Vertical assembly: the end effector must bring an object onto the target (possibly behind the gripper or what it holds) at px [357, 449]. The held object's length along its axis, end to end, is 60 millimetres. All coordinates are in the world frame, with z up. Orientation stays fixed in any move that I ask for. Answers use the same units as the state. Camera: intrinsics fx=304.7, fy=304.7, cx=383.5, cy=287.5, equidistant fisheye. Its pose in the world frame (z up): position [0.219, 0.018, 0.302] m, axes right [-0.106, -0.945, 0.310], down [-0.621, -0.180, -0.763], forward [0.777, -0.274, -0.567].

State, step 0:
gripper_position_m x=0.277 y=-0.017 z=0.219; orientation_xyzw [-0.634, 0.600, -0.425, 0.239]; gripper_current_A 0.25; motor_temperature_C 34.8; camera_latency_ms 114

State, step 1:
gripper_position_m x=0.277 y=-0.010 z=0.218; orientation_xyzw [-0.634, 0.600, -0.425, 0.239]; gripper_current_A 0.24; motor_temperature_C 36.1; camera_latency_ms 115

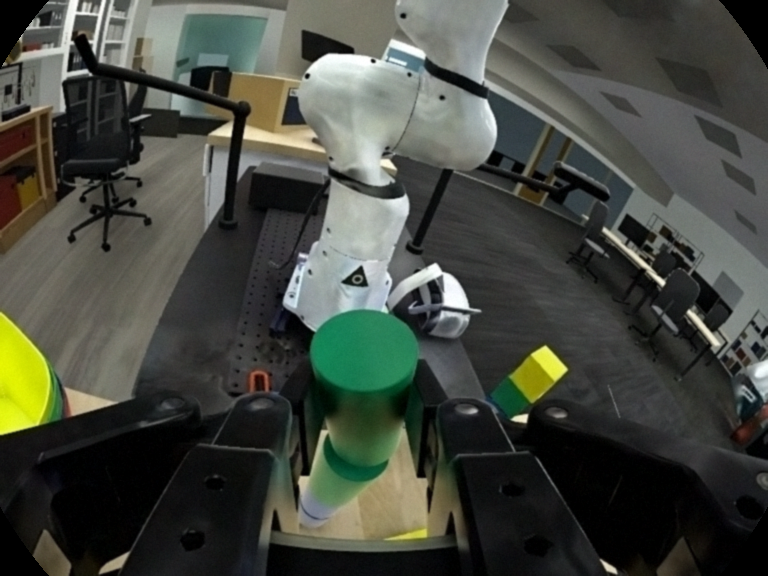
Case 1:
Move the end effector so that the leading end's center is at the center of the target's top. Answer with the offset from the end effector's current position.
x=-0.005 y=0.002 z=-0.006
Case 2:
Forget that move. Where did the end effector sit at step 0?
x=0.277 y=-0.017 z=0.219
